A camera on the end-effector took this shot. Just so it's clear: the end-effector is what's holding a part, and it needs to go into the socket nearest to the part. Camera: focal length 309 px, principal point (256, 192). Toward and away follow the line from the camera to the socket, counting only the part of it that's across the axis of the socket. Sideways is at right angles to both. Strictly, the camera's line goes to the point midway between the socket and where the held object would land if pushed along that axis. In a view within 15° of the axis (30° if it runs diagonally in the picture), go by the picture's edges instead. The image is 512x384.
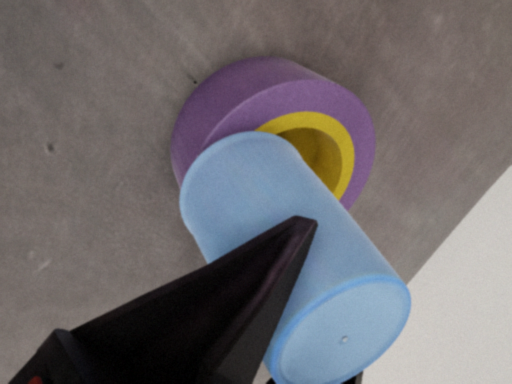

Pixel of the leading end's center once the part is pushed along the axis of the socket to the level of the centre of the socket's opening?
(243, 189)
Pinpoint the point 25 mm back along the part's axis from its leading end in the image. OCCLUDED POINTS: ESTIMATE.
(261, 216)
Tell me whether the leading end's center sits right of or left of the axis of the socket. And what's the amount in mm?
26.6 mm left
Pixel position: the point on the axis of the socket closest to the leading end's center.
(294, 190)
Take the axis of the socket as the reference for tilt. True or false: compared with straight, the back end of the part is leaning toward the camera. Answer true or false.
true
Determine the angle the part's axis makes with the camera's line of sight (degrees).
34.4
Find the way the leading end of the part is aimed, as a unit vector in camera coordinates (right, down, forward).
[-0.34, -0.46, 0.82]
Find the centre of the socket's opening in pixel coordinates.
(289, 185)
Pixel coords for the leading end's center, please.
(247, 195)
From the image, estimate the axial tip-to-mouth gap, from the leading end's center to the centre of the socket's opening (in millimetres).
6.7
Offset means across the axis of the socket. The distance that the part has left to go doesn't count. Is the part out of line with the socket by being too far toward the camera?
Yes
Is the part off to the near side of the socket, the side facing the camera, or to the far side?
near
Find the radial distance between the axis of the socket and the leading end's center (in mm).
34.2
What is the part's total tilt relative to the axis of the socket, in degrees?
7.0
